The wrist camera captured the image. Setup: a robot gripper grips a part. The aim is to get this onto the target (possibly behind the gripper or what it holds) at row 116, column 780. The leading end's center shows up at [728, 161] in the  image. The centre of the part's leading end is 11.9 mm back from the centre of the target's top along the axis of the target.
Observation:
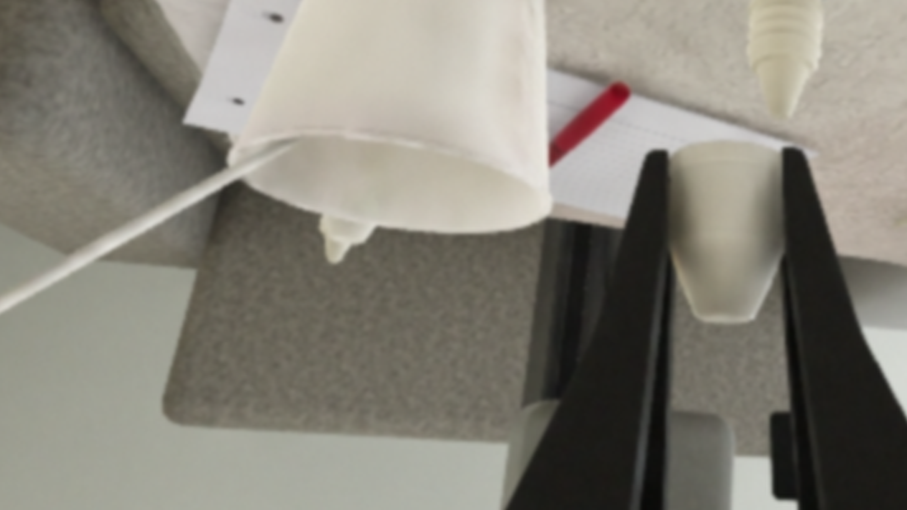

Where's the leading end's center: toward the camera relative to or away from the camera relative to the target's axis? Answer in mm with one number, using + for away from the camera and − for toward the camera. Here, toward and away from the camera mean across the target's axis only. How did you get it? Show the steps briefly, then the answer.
Leading end at [728, 161], target at [780, 116]
Gap along the axis ≈ 11.9 mm
Pushed straight on, it lands at [731, 95]
Its miss has a component of 20.1 px toward the camera
Scale that way ≈ 2.36 px/mm
Offset = 20.1 / 2.36 = 8.5 mm
So: -8.5
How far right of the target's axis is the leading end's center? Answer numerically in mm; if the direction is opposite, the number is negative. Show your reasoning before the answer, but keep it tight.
Leading end at [728, 161], target at [780, 116]
Gap along the axis ≈ 11.9 mm
Pushed straight on, it lands at [731, 95]
Its miss has a component of 50.0 px left
Scale that way ≈ 5.78 px/mm
Offset = 50.0 / 5.78 = 8.7 mm
So: -8.7
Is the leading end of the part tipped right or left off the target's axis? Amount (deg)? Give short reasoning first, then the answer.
Leading end at [728, 161]
20 mm back along its center line: [725, 282]
If it were straight, that would be at [723, 282]
The difference has a component of 2.5 px right
At about 6.44 px/mm, that's 2.5 / 6.44 = 0.4 mm
Its back end leans asin(0.4 / 20) = 1° that way, so its leading end points left
So: left, 1°
